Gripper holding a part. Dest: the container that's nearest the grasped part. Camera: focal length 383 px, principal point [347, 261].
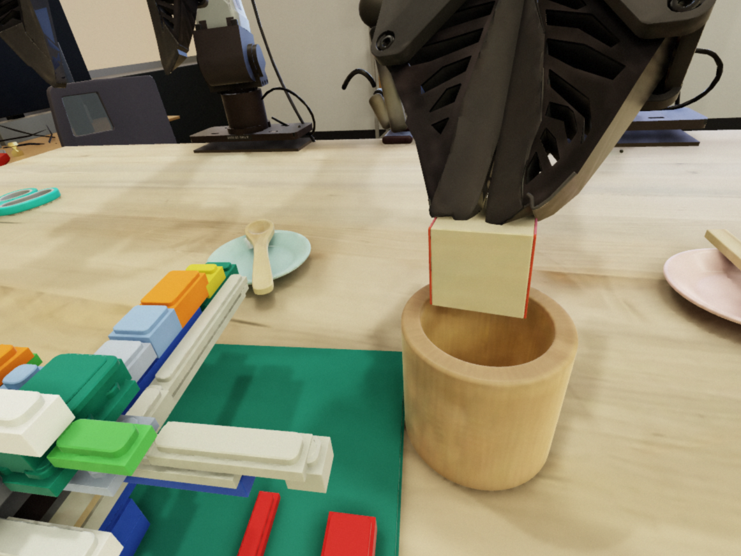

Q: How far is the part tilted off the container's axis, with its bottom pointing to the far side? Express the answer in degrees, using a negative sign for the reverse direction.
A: -2.0

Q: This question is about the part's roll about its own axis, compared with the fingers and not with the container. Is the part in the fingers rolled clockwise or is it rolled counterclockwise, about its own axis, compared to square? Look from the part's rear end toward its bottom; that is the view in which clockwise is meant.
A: Counterclockwise

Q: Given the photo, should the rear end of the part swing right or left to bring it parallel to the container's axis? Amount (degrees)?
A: Right, 1.8°

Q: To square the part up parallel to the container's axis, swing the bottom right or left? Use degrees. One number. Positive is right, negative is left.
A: -1.8

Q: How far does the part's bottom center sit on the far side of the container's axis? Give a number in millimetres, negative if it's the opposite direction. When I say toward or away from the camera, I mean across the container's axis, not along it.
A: 6

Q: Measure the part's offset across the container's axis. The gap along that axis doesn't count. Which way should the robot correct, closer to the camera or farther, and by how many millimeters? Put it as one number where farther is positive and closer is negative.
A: -6 mm

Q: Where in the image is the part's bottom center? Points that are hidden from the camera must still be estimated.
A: [481, 288]

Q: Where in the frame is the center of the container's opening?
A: [484, 318]

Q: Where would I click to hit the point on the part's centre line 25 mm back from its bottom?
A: [485, 223]

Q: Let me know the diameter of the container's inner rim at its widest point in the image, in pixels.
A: 135 px

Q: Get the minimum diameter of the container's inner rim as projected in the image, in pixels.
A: 81 px

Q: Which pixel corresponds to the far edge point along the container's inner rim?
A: [487, 283]

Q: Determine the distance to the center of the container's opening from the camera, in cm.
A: 14.5 cm

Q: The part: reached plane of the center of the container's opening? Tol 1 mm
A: No

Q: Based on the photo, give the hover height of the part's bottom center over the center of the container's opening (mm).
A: 8 mm

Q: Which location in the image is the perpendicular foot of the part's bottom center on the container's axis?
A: [486, 299]

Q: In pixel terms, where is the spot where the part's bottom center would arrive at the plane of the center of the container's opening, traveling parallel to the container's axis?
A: [479, 306]

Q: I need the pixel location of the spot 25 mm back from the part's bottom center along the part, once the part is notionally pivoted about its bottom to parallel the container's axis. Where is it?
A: [487, 225]
